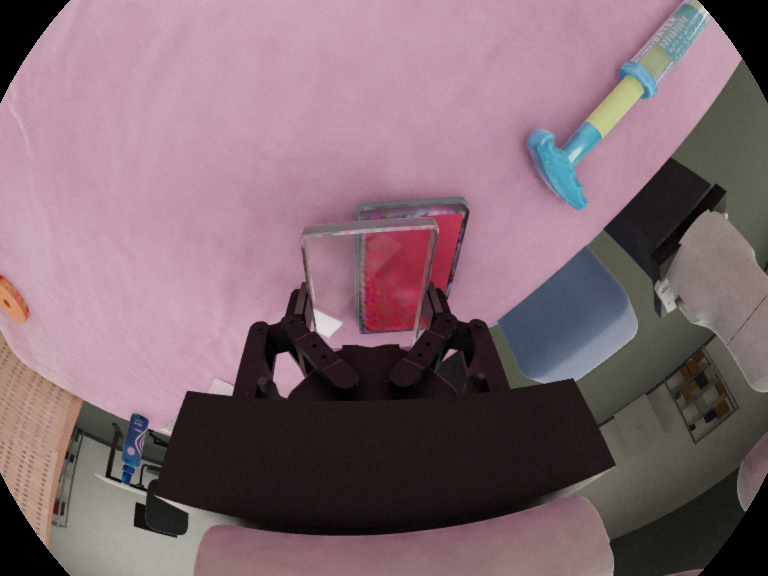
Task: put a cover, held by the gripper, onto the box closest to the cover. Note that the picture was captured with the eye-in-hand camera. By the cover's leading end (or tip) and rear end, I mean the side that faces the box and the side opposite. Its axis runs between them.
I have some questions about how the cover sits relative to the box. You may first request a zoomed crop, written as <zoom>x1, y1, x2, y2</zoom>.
<zoom>180, 50, 600, 470</zoom>
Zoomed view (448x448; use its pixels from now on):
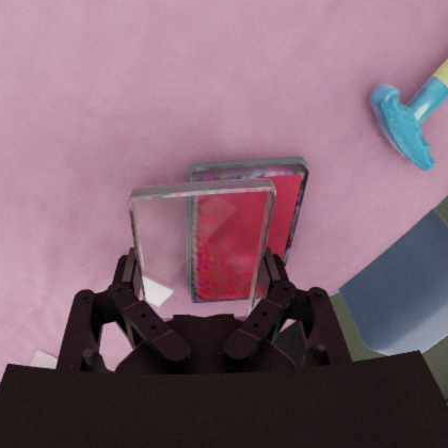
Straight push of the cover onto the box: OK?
No. Tilt the cover's rear end 3.3° right, pivoting on its leading end. Move the cover 31.4 mm right and 8.7 mm away from the camera. Then guide it straight on.
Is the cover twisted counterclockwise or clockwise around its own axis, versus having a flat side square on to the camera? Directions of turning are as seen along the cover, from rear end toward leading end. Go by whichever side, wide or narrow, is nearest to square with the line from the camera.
clockwise
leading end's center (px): [199, 262]
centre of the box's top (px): [242, 247]
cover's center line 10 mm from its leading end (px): [199, 273]
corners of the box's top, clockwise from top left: [188, 172], [309, 172], [277, 297], [191, 304]
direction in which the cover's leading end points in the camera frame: [-0.07, -0.68, 0.73]
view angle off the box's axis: 43.5°
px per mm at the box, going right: 1.4
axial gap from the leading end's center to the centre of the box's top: 15.6 mm
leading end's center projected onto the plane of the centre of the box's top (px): [197, 247]
